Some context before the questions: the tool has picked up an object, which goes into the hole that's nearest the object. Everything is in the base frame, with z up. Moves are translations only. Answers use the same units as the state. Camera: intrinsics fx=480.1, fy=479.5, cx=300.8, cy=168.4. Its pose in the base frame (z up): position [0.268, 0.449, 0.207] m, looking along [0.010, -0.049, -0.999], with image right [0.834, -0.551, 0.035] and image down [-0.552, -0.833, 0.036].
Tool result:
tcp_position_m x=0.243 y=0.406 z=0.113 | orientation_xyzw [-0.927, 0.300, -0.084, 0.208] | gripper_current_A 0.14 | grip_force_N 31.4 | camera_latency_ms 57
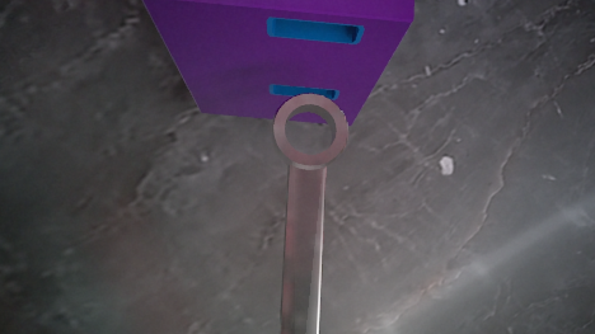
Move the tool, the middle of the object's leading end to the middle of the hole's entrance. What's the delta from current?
x=0.009 y=0.012 z=-0.001
